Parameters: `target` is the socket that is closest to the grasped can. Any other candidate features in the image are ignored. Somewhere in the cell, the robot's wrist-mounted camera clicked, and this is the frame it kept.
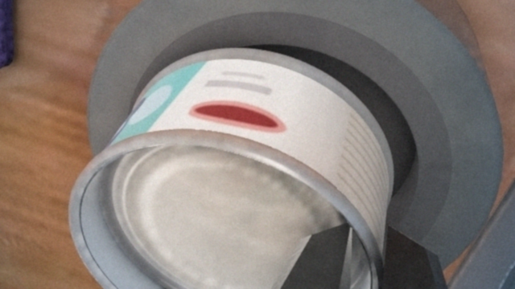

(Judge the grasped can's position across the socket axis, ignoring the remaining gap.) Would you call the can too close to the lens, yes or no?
Yes

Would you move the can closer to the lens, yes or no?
No

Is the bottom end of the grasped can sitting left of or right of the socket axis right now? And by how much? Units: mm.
5.8 mm left

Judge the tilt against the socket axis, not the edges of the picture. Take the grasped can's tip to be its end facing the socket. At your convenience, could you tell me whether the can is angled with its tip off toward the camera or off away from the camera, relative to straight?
Toward

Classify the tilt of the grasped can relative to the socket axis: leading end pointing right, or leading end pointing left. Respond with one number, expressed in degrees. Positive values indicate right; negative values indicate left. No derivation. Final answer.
1

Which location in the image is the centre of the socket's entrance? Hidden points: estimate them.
(280, 168)

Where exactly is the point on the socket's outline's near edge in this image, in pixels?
(321, 52)

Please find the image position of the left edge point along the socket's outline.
(154, 126)

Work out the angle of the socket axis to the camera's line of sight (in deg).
37

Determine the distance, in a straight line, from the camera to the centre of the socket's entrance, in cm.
14.2 cm

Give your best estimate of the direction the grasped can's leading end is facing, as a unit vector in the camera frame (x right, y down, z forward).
[0.24, -0.61, 0.76]

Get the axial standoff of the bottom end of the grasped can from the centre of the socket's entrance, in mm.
3.8

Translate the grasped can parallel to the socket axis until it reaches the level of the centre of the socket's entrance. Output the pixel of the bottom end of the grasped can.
(260, 156)
